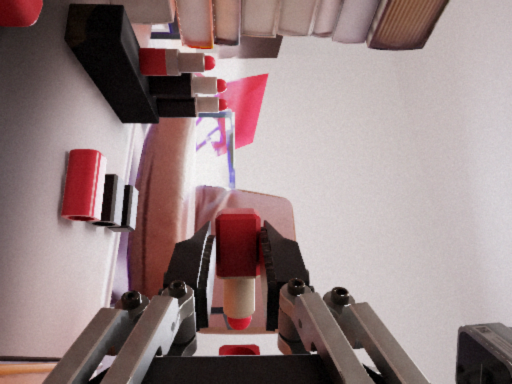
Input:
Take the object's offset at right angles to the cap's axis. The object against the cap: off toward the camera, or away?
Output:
away
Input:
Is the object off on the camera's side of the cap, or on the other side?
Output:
the other side
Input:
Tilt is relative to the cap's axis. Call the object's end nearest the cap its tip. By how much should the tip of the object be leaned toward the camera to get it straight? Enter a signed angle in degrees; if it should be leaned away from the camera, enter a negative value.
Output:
-2°
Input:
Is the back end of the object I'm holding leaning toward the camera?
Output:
No.
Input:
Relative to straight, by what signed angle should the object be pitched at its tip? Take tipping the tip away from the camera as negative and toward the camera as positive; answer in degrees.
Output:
-2°
